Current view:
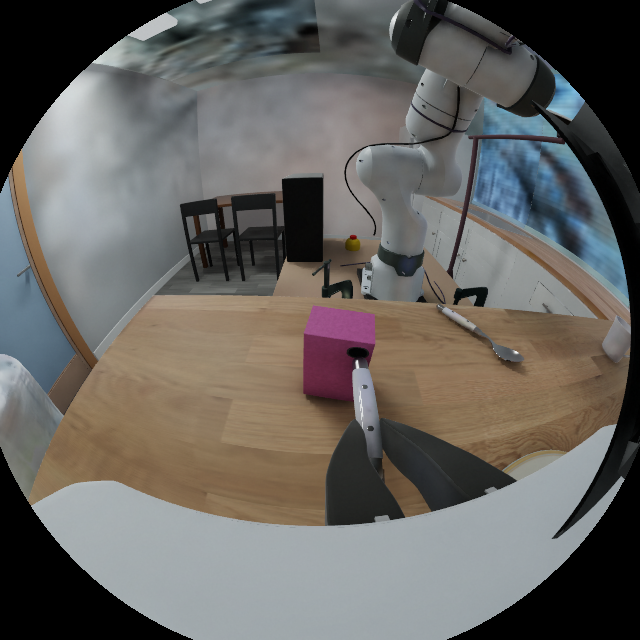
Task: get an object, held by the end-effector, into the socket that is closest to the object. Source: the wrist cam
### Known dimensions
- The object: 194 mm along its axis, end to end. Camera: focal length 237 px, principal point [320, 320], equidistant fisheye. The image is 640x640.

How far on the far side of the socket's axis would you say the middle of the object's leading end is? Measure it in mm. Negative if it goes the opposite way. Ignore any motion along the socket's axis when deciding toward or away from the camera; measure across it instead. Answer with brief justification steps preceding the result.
Leading end at [358, 357], socket at [357, 352]
Gap along the axis ≈ 0.7 mm
Pushed straight in, it lands at [358, 357]
Its miss has a component of 4.1 px to the far side
Scale that way ≈ 0.88 px/mm
Offset = 4.1 / 0.88 = 4.7 mm
Final answer: +4.7

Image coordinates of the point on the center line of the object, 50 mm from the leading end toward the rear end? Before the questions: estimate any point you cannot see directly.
[366, 410]

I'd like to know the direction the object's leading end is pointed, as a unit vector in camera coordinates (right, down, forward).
[0.01, -0.59, 0.81]

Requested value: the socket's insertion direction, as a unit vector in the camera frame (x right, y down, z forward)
[0.16, -0.60, 0.78]

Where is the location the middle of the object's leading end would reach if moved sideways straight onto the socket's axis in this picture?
[357, 353]
